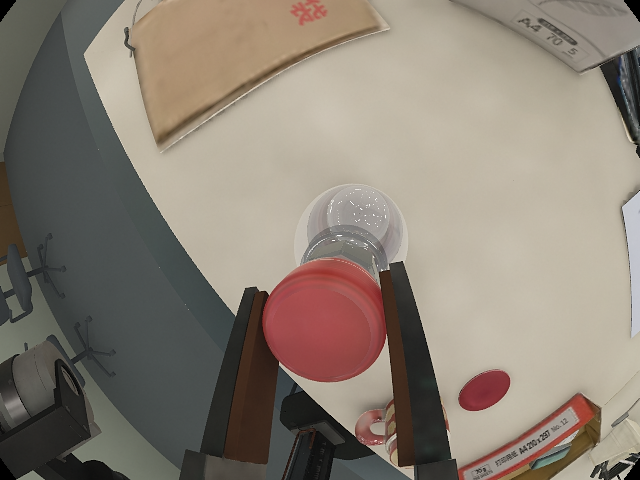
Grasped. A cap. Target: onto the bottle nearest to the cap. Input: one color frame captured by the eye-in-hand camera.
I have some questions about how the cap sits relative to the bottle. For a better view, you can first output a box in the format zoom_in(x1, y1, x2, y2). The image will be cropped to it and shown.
zoom_in(280, 200, 470, 390)
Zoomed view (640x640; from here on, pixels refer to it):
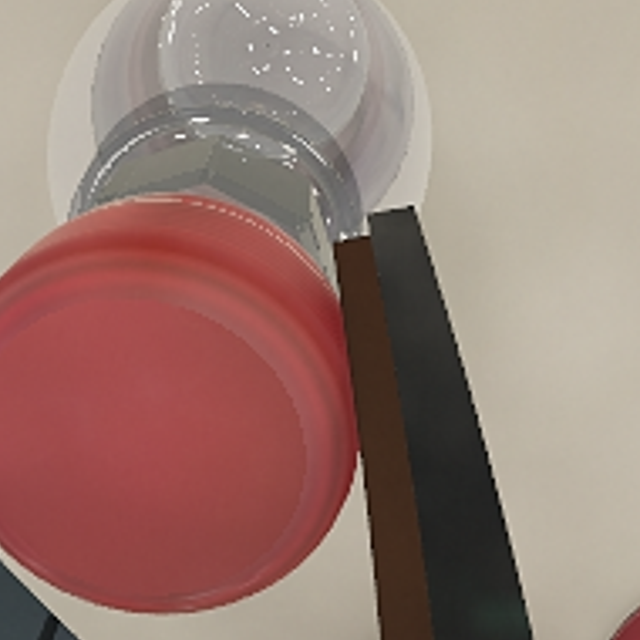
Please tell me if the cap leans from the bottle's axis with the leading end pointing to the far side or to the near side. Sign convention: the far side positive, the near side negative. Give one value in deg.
5
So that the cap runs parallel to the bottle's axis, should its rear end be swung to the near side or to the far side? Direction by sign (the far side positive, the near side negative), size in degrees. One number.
5
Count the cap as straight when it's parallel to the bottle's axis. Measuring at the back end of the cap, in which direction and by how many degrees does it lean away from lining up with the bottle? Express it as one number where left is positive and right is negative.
+2°
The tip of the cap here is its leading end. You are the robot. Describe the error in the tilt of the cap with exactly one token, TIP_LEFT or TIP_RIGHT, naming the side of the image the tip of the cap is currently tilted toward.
TIP_RIGHT
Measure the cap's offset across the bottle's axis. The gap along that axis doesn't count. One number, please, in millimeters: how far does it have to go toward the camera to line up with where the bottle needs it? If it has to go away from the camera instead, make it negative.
+4.1 mm
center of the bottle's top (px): (194, 311)
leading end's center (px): (173, 366)
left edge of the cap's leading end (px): (7, 312)
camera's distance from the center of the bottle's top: 8.2 cm
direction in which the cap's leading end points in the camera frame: [0.19, -0.12, 0.97]
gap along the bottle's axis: 3.6 mm
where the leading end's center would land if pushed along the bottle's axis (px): (178, 349)
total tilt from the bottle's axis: 5°
